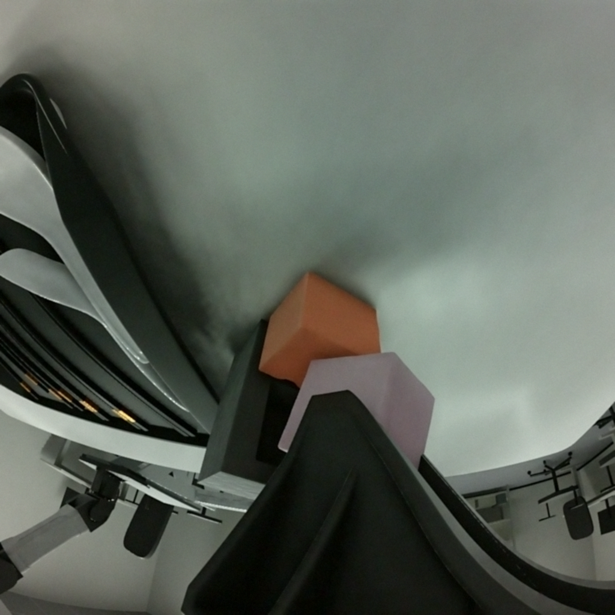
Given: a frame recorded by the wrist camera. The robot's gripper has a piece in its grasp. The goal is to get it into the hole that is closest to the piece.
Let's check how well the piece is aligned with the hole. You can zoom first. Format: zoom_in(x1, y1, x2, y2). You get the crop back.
zoom_in(160, 260, 440, 540)
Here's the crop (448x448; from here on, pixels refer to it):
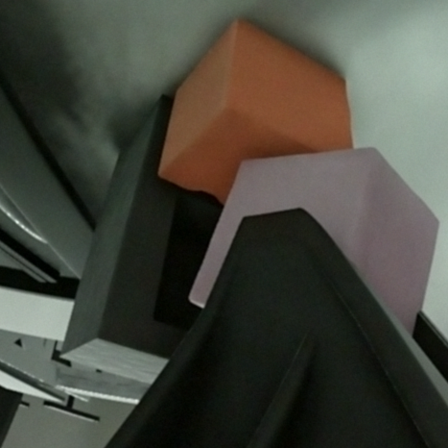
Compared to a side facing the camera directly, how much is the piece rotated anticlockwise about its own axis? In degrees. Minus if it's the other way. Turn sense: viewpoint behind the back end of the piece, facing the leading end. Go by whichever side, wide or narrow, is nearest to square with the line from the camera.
-18
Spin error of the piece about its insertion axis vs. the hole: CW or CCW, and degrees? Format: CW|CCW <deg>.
CW 3
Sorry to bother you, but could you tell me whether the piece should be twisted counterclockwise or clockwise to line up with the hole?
Counterclockwise
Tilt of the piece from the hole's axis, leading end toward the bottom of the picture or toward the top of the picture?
up
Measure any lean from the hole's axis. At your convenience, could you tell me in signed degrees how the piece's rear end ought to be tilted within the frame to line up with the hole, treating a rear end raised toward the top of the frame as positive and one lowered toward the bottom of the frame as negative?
+26°
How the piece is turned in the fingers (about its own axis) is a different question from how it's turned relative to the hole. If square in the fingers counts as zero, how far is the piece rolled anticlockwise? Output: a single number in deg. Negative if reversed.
0
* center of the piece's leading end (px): (264, 257)
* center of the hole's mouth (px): (231, 274)
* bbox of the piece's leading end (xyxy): [185, 158, 322, 343]
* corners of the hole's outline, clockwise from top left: (178, 191), (292, 236), (285, 354), (152, 319)
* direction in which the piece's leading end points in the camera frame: [-0.69, 0.18, 0.70]
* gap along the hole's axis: 15 mm
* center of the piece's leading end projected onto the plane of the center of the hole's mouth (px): (232, 276)
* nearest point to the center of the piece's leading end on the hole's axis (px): (263, 255)
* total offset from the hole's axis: 0 mm
